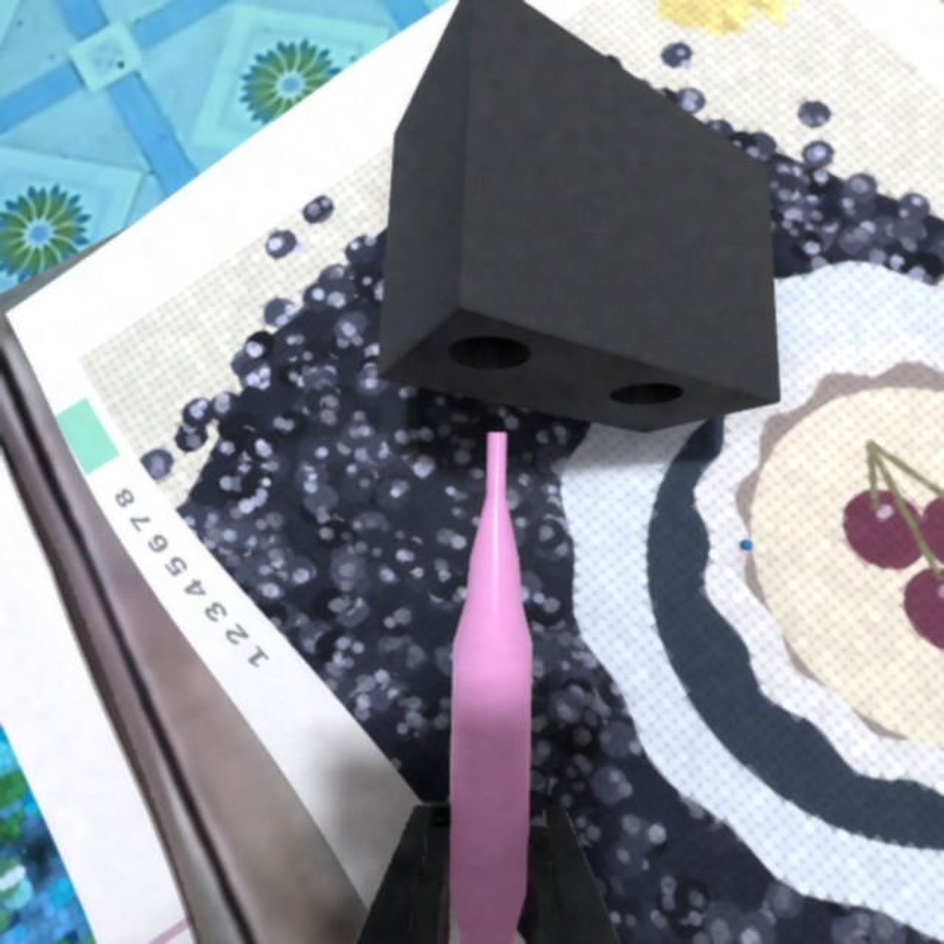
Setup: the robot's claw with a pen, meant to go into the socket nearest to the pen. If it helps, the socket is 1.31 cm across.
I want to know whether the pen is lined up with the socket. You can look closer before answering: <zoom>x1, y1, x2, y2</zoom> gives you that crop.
<zoom>230, 240, 780, 790</zoom>
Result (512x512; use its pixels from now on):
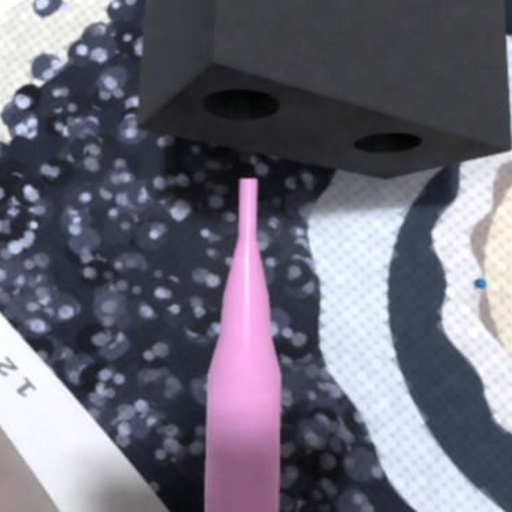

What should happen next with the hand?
Swing the pen's back end 6° nearer to the camera, pivoting on its leading end. Shift the pen 1.7 mm to the left and 3.1 mm further from the camera. Then guide it straight in.

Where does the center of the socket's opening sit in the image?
(240, 105)

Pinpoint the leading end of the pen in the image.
(248, 179)

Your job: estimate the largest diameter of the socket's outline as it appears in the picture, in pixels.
79 px

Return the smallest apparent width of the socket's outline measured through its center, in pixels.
30 px

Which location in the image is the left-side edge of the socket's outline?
(201, 104)

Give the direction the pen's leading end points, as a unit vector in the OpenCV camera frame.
[0.02, -1.00, 0.05]

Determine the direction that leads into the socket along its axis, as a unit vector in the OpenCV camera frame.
[0.04, -0.99, 0.15]

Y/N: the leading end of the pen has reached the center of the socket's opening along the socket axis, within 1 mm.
No

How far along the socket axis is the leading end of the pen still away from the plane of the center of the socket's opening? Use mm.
13.3 mm

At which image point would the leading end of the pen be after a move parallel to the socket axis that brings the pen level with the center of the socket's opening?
(251, 98)
